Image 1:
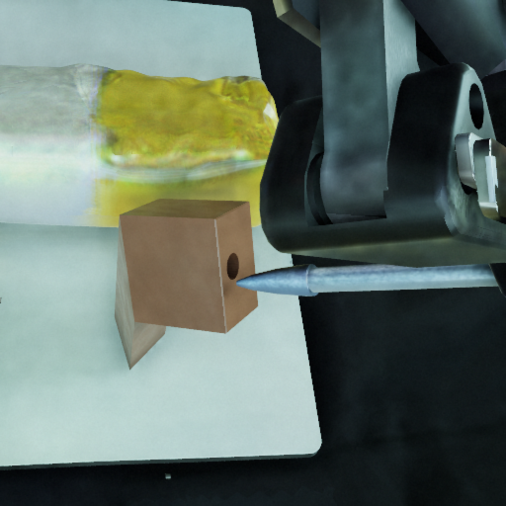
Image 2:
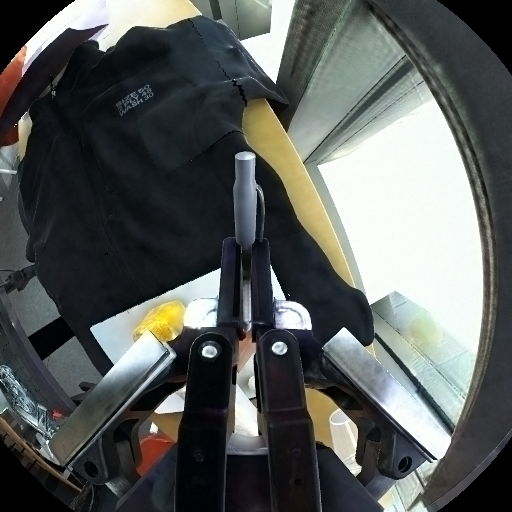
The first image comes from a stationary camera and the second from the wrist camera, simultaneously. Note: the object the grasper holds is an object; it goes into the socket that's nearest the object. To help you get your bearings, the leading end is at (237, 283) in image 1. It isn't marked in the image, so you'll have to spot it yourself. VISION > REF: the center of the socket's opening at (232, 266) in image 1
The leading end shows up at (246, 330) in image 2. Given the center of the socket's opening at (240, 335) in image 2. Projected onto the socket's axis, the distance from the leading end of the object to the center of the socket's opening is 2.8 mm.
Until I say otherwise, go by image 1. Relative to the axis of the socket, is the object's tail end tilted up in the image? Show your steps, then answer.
Leading end at (237, 283)
50 mm back along its center line: (373, 276)
If it were straight, that would be at (382, 296)
The difference has a component of 18.5 px up in the image
At about 3.31 px/mm, that's 18.5 / 3.31 = 5.6 mm
Its tail end leans asin(5.6 / 50) = 6° that way, so its leading end points down in the image
Answer: Yes
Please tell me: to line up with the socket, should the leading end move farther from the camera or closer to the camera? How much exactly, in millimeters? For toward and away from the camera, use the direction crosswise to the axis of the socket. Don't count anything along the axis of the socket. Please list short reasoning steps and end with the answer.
Image 1: leading end at (237, 283), socket at (232, 266)
Image 2: leading end at (246, 330), socket at (240, 335)
Let g be the gap along the axis, d the offset away from image 1's camera, and s the offset downward in image 1
s ≈ 5.6 mm
In image 1 it looks 2.1 mm out along the axis: 0.88 g + 0.47 d - 0.01 s = 2.1
In image 2 it looks 5.1 mm across the axis (right is positive): -0.53 d + 0.85 s = 5.1
Solving: g = 2.8 mm, d = -0.6 mm
Answer: Farther, 0.6 mm
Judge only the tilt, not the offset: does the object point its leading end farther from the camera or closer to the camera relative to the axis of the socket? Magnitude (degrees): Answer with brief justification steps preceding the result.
If it were straight, the object would be seen about 63° from end-on
It's seen about 54° from end-on
Its tail end leans 63 - 54 = 9° closer to the camera, so its leading end points farther from the camera
Answer: Farther, 9 degrees
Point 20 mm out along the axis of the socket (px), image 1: (286, 270)
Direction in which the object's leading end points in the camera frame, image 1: [-0.82, 0.06, 0.57]
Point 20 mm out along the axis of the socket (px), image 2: (240, 322)
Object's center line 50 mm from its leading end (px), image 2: (246, 304)
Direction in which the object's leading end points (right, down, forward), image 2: [-0.03, 0.62, 0.78]
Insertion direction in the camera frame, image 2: [-0.02, 0.76, 0.65]
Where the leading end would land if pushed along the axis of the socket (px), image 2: (246, 332)
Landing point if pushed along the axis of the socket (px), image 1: (230, 282)
